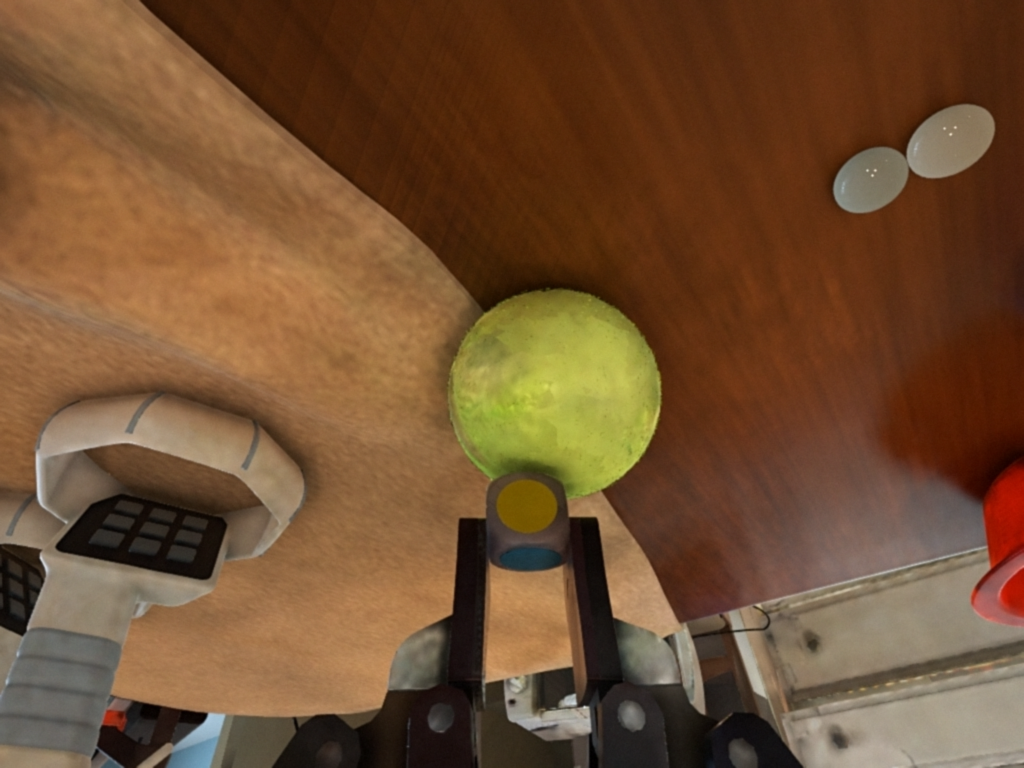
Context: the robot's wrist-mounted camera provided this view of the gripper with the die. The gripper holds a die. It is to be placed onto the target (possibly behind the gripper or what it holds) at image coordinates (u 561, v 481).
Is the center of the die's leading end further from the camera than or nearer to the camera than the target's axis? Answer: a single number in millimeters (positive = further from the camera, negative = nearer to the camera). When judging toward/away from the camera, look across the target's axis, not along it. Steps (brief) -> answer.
Leading end at (525,488), target at (561,481)
Gap along the axis ≈ 2.7 mm
Pushed straight on, it lands at (524,480)
Its miss has a component of 4.3 px nearer to the camera
Scale that way ≈ 2.1 px/mm
Offset = 4.3 / 2.1 = 2.0 mm
So: -2.0
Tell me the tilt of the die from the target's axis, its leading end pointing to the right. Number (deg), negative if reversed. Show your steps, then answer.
Leading end at (525,488)
10 mm back along its center line: (526,523)
If it were straight, that would be at (526,522)
The difference has a component of 0.3 px to the left
At about 3.95 px/mm, that's 0.3 / 3.95 = 0.1 mm
Its tail end leans asin(0.1 / 10) = 1° that way, so its leading end points to the right
So: 1
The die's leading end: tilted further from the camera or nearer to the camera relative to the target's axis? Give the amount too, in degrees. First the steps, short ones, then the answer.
Leading end at (525,488)
10 mm back along its center line: (526,523)
If it were straight, that would be at (526,522)
The difference has a component of 1.7 px further from the camera
At about 2.03 px/mm, that's 1.7 / 2.03 = 0.8 mm
Its tail end leans asin(0.8 / 10) = 5° that way, so its leading end points nearer to the camera
So: 5° nearer
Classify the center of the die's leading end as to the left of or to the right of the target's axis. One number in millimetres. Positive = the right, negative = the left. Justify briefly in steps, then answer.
Leading end at (525,488), target at (561,481)
Gap along the axis ≈ 2.7 mm
Pushed straight on, it lands at (524,480)
Its miss has a component of 36.4 px to the left
Scale that way ≈ 3.71 px/mm
Offset = 36.4 / 3.71 = 9.8 mm
So: -9.8
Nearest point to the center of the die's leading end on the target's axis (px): (562,490)
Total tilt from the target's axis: 5°
